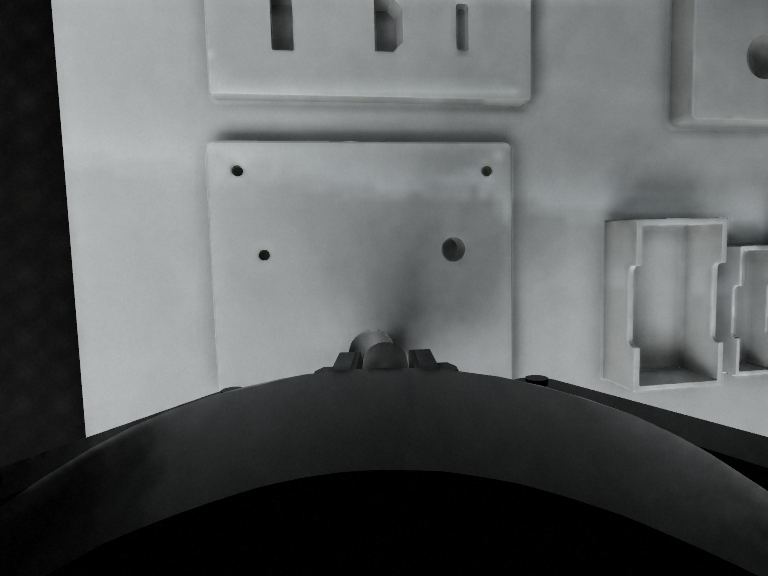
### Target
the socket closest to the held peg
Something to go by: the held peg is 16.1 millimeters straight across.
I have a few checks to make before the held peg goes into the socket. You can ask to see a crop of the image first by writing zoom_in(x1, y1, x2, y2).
zoom_in(330, 300, 460, 430)
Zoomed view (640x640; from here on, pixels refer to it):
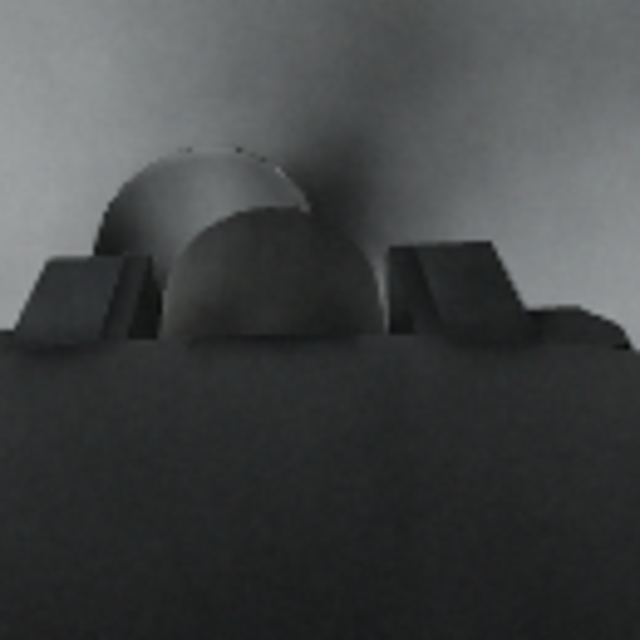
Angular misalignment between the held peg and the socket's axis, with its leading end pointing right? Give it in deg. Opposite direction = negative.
9
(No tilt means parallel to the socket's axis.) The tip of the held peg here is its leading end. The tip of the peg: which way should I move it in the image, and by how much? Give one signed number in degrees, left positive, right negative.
9°
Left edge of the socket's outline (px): [93, 265]
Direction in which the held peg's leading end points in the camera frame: [0.00, -0.16, 0.99]
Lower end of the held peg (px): [272, 311]
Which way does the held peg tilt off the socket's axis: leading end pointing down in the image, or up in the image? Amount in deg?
Up, 5°
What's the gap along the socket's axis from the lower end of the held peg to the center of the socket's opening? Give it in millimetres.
Unclear from nearly end-on: probably 0 to 11 mm. A side view would help.
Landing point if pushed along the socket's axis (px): [259, 293]
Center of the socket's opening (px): [208, 261]
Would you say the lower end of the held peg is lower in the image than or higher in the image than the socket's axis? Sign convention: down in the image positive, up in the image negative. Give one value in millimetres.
3
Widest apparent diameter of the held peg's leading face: 219 px
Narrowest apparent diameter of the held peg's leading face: 209 px
